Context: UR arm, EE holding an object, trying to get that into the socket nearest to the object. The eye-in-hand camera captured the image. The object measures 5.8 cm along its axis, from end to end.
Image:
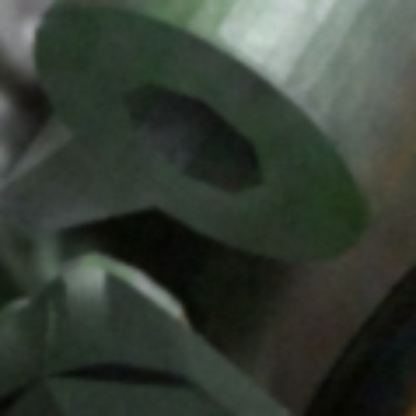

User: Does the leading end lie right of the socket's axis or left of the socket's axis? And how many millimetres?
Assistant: Right, 3.1 mm
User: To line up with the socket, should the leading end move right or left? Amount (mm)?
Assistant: Left, 3.1 mm
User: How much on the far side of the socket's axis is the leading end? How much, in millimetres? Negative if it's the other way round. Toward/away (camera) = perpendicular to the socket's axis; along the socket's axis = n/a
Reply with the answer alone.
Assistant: -4.4
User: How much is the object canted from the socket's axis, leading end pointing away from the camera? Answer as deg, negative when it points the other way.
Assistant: -1
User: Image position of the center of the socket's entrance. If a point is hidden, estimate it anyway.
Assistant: (192, 139)
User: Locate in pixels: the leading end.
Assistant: (134, 294)
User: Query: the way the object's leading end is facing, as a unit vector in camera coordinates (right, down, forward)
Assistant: [0.52, -0.71, 0.47]
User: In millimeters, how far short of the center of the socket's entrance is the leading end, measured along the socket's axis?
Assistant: 16.9 mm
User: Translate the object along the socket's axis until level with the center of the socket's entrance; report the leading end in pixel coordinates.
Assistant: (234, 140)
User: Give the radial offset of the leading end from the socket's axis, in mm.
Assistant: 5.4 mm
